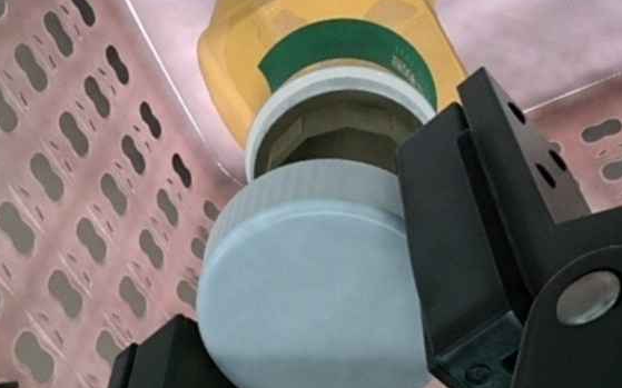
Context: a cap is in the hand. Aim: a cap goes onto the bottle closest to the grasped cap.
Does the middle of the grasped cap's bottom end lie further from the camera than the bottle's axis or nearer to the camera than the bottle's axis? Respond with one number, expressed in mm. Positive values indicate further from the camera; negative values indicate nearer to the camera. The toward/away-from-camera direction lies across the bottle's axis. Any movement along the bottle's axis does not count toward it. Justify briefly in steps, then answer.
Leading end at (330, 274), bottle at (348, 198)
Gap along the axis ≈ 37.6 mm
Pushed straight on, it lands at (325, 161)
Its miss has a component of 39.1 px nearer to the camera
Scale that way ≈ 4.58 px/mm
Offset = 39.1 / 4.58 = 8.5 mm
So: -8.5
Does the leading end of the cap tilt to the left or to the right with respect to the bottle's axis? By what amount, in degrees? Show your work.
Leading end at (330, 274)
10 mm back along its center line: (327, 310)
If it were straight, that would be at (332, 314)
The difference has a component of 4.3 px to the left
At about 6.93 px/mm, that's 4.3 / 6.93 = 0.6 mm
Its rear end leans asin(0.6 / 10) = 3° that way, so its leading end points to the right
So: right, 3°
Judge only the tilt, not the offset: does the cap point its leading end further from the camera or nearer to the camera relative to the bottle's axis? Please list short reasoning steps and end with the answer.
If it were straight, the cap would be seen about 35° from end-on
It's seen about 31° from end-on
Its rear end leans 35 - 31 = 4° nearer to the camera, so its leading end points further from the camera
So: further
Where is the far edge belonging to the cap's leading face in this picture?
(337, 374)
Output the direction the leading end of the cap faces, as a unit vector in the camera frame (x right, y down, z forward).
[0.06, -0.52, 0.85]
